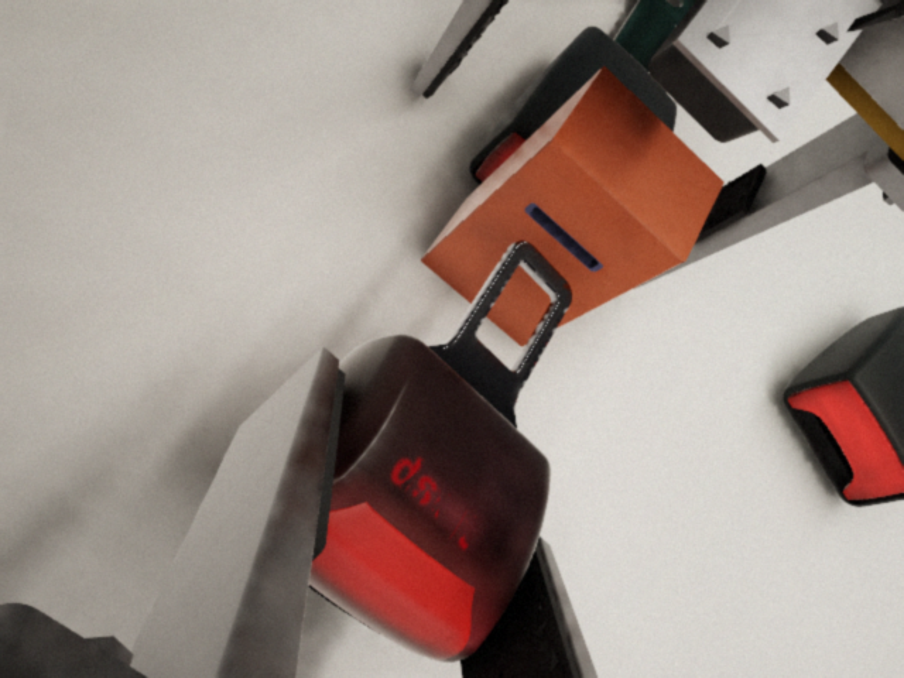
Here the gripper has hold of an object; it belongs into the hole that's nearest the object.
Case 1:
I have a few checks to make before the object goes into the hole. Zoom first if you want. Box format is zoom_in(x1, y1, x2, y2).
zoom_in(290, 80, 790, 580)
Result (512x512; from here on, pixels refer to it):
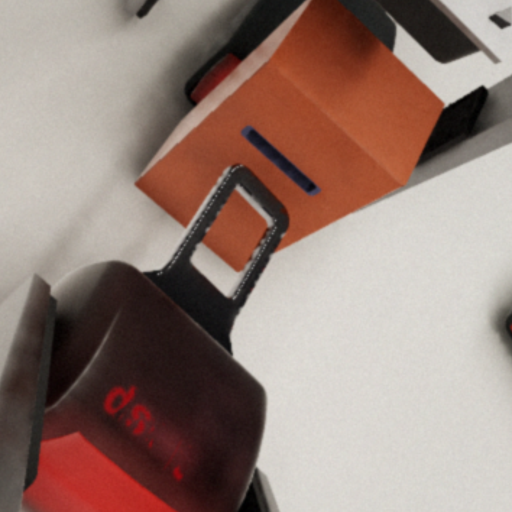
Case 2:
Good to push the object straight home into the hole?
Not yet. Tilt the object's tail end 3° toward the viewer, pivoting on its leading end. Twist it 9° anticlockwise, as seen from its tail end. Move the object 3.8 mm away from the viewer. Then push it straight in.
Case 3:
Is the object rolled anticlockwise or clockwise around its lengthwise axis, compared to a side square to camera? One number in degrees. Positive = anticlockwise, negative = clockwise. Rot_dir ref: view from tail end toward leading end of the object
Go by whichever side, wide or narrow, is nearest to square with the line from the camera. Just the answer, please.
-26
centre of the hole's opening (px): (280, 161)
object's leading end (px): (263, 187)
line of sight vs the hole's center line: 49°
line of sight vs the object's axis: 55°
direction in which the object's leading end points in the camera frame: [0.49, -0.75, 0.45]
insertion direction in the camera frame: [0.48, -0.72, 0.49]
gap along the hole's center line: 12.5 mm
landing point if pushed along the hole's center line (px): (285, 152)
